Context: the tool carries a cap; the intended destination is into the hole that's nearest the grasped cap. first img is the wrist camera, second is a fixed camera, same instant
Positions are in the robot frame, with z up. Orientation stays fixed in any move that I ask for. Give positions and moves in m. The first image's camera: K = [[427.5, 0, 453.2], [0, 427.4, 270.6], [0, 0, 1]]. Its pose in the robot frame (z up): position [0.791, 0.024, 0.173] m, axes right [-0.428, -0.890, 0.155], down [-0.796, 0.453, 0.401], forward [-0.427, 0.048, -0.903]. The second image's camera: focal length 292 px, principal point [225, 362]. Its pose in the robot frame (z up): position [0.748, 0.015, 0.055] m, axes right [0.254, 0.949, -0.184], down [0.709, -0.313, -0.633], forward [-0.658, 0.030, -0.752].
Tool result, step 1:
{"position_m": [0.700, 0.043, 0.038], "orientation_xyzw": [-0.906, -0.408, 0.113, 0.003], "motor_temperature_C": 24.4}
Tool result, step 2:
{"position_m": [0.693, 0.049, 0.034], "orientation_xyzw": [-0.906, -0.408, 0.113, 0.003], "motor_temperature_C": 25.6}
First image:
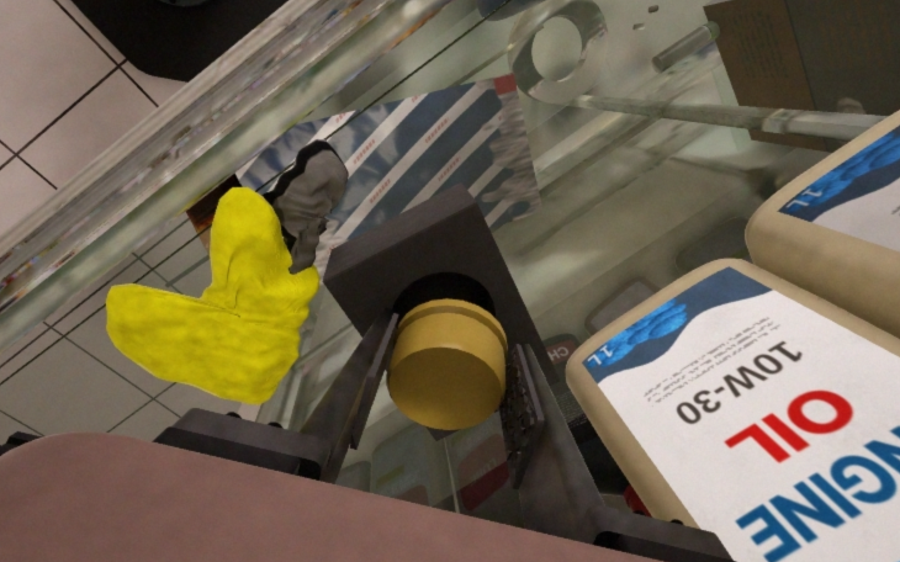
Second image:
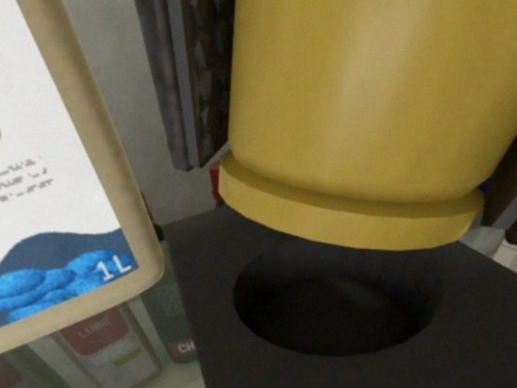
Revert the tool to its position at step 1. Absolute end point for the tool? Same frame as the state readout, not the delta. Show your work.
Now at [0.693, 0.049, 0.034]
Move by [0.007, -0.006, 0.004]
x: 0.693 + 0.007 = 0.700
y: 0.049 - 0.006 = 0.043
z: 0.034 + 0.004 = 0.038
Answer: [0.700, 0.043, 0.038]

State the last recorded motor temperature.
25.6 C
